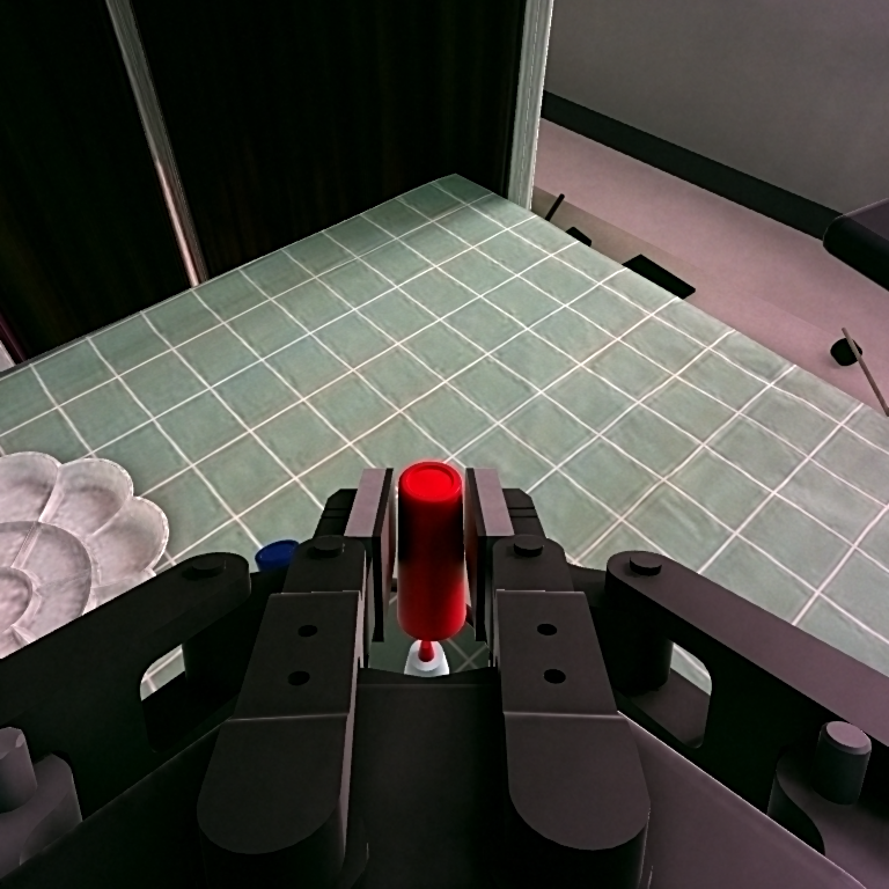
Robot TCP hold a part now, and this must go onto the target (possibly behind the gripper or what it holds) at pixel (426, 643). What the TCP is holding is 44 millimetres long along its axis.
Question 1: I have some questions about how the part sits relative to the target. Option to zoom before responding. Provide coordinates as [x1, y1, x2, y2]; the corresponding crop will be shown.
[320, 460, 550, 690]
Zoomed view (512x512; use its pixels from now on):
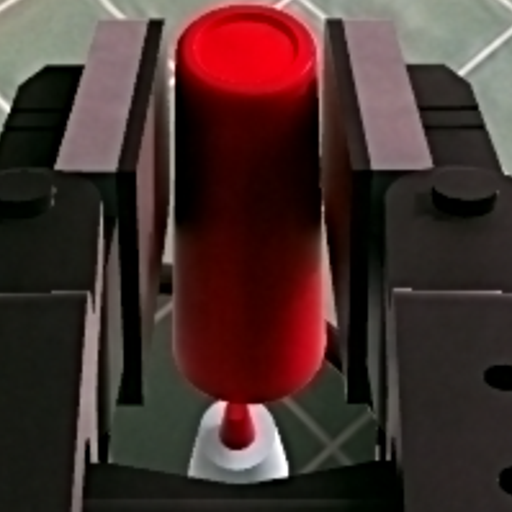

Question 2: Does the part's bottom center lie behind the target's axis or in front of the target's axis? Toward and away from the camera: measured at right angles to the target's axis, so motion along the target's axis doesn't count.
in front

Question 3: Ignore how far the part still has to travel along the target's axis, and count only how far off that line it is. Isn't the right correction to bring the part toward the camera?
No

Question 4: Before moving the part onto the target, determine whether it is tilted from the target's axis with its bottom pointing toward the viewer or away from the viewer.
toward

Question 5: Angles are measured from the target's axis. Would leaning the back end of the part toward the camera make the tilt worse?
No

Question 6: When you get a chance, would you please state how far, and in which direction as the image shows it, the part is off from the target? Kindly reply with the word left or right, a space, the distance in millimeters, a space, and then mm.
right 1.6 mm

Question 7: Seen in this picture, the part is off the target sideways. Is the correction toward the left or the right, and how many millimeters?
Toward the left, 1.6 mm

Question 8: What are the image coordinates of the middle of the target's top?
(236, 409)

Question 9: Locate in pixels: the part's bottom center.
(248, 341)

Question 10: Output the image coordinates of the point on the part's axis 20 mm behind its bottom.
(247, 220)

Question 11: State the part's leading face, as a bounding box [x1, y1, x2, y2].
[172, 281, 325, 406]

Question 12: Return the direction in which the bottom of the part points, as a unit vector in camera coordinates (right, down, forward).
[-0.01, 0.78, 0.63]

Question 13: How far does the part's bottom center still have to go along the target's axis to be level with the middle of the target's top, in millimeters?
26.9 mm

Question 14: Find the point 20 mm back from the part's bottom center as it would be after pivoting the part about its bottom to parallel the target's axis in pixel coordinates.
(247, 251)

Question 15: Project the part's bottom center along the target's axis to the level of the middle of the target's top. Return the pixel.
(250, 440)
